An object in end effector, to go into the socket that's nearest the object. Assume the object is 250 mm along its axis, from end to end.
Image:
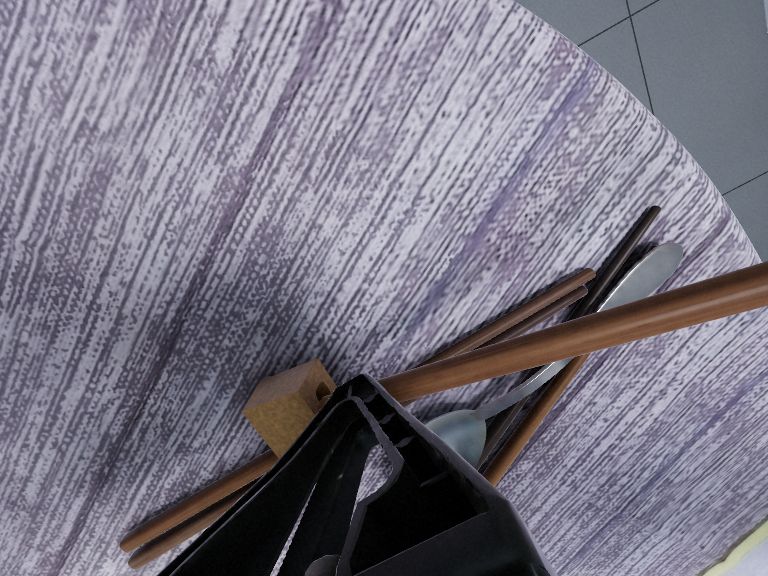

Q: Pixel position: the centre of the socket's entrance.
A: (323, 394)
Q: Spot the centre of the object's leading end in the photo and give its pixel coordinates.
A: (323, 409)
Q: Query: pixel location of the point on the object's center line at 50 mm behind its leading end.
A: (452, 372)
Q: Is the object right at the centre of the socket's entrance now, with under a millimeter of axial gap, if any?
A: No
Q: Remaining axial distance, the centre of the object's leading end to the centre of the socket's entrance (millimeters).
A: 3.5 mm
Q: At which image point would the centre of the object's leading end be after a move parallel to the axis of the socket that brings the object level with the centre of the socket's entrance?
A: (316, 411)
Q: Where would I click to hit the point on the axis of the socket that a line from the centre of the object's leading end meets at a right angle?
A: (331, 391)
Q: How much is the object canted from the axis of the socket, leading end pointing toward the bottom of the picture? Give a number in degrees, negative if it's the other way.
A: -1
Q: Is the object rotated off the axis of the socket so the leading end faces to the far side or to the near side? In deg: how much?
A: Far side, 7 deg
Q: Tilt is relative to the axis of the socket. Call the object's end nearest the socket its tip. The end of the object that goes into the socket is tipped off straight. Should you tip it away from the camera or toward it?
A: toward
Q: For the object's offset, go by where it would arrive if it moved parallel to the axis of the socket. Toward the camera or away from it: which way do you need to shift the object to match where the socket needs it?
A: Away
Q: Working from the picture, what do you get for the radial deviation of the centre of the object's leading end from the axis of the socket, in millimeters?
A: 8.6 mm
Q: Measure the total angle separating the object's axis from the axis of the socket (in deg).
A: 8 deg
